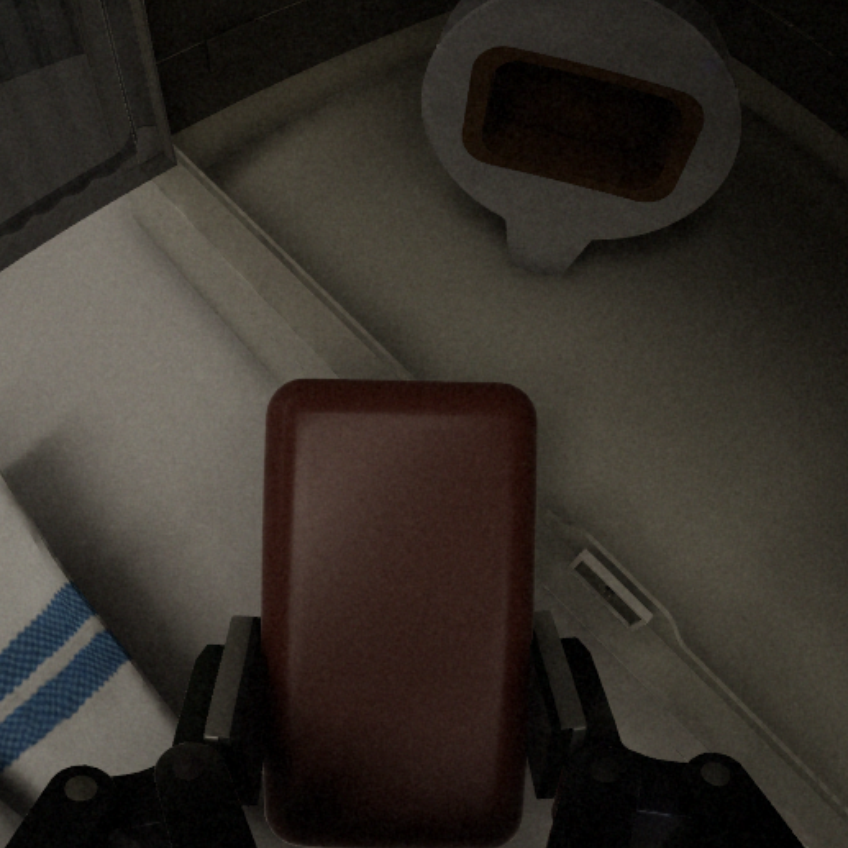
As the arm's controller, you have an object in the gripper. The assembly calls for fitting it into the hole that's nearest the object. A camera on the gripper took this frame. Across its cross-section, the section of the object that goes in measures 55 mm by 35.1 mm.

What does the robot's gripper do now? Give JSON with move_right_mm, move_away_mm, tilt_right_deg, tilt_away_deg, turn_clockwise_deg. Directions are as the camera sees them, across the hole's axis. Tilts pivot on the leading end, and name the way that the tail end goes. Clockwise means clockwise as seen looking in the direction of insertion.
{"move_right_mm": 30.2, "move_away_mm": -0.4, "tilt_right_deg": -12, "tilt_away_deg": -23, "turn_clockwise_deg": 0}
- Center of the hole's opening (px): [579, 128]
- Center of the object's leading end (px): [402, 387]
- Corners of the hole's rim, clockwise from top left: [495, 55], [690, 105], [651, 195], [478, 152]
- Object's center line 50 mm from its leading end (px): [397, 620]
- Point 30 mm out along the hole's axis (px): [572, 192]
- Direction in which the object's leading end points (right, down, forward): [0.02, -0.99, 0.12]
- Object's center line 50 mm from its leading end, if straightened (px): [340, 611]
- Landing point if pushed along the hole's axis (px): [481, 108]
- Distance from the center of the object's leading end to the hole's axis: 30.2 mm
